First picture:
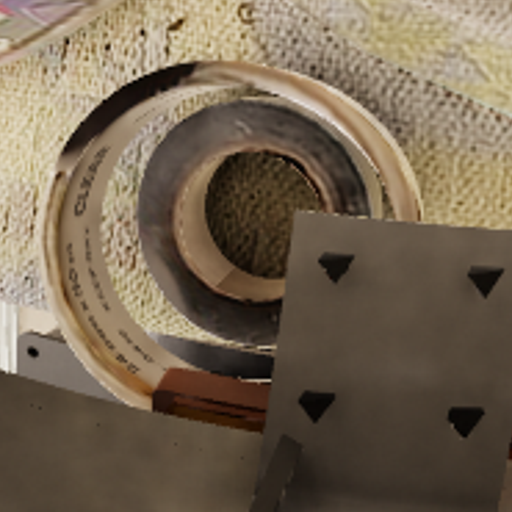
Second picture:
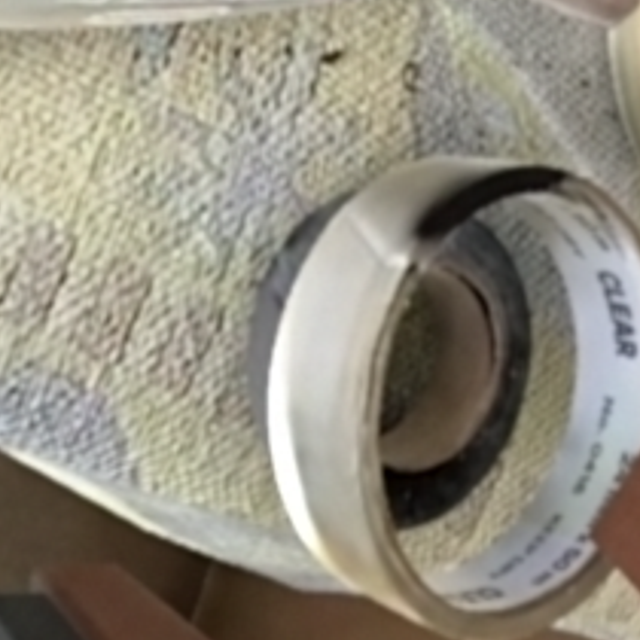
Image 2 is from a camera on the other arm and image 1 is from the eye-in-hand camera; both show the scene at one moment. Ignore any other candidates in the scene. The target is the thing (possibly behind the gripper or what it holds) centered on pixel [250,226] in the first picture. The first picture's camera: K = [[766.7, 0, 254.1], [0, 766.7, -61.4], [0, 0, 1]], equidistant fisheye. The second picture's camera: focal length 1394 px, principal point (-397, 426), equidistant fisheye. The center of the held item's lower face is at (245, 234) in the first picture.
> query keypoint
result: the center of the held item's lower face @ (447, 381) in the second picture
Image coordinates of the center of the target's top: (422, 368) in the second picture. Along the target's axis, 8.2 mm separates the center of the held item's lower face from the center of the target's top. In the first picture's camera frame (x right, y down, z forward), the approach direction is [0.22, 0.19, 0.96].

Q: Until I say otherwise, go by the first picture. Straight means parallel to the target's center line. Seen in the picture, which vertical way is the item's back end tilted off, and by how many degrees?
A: Up, 3°
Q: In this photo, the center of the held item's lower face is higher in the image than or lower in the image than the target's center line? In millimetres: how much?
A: 0.8 mm lower
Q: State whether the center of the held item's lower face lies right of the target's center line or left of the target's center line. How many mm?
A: 0.5 mm right
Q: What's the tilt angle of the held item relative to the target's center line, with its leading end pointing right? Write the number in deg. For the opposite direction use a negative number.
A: -1
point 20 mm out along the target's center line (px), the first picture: (232, 239)
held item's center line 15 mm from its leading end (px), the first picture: (232, 242)
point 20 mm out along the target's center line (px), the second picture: (482, 388)
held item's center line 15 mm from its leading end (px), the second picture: (494, 393)
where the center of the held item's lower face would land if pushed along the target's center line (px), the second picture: (423, 373)
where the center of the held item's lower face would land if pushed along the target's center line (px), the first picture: (252, 228)
